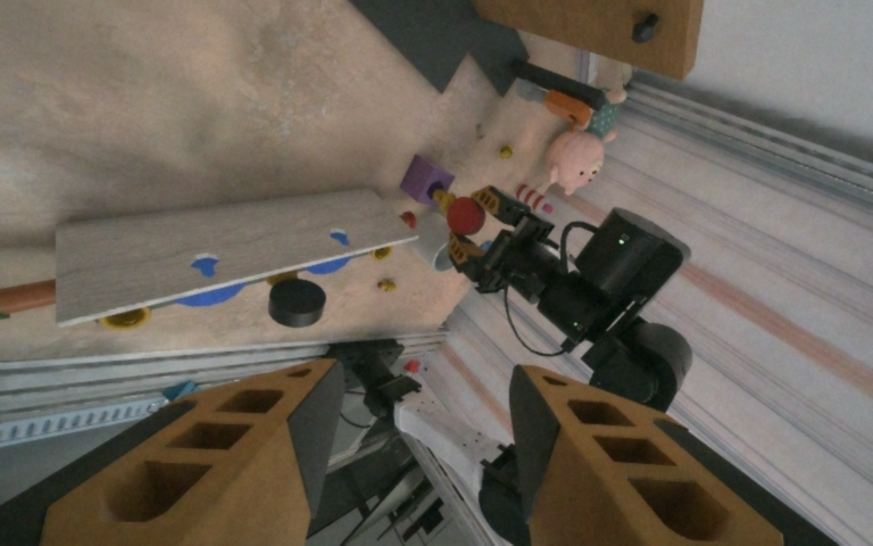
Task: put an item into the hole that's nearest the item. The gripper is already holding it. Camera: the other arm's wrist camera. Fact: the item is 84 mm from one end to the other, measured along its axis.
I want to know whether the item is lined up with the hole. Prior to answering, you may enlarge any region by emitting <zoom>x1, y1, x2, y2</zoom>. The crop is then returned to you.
<zoom>380, 140, 500, 260</zoom>
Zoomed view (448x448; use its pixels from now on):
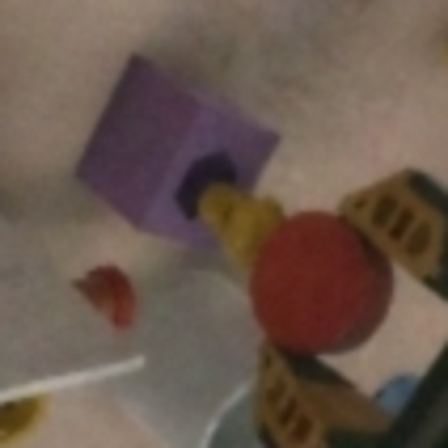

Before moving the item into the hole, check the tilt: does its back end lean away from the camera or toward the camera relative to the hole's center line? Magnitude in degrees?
Away, 3 degrees

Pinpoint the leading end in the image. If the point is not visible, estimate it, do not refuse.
(211, 199)

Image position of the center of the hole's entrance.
(206, 186)

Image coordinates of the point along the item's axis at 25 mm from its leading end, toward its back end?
(255, 233)

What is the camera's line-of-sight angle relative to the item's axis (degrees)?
53 degrees

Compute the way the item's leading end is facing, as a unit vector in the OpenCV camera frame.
[-0.64, -0.61, 0.47]

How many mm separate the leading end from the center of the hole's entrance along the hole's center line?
2.0 mm

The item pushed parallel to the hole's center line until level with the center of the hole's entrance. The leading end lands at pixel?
(208, 196)
